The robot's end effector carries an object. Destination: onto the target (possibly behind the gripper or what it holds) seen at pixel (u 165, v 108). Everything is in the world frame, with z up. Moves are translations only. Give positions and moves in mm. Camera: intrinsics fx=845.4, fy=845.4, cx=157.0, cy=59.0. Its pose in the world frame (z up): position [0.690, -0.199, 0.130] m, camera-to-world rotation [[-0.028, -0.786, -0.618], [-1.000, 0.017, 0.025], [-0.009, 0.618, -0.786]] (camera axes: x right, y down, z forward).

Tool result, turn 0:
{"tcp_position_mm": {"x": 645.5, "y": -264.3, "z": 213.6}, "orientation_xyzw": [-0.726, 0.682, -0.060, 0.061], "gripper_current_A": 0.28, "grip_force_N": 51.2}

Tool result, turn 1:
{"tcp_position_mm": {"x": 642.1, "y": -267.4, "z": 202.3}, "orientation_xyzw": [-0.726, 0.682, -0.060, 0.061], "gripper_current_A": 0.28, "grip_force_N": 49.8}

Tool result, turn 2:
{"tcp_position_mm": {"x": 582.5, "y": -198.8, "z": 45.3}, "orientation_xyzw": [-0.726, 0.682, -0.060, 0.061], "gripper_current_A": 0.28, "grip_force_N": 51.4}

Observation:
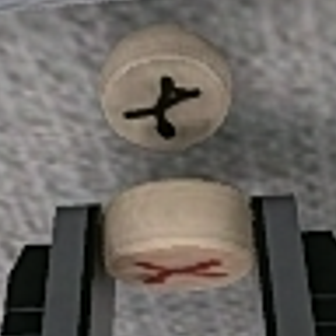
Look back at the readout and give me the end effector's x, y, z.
{"x": 582.5, "y": -198.8, "z": 45.3}
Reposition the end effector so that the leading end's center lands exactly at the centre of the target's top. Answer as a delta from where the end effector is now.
{"x": 0.1, "y": 2.1, "z": -23.9}
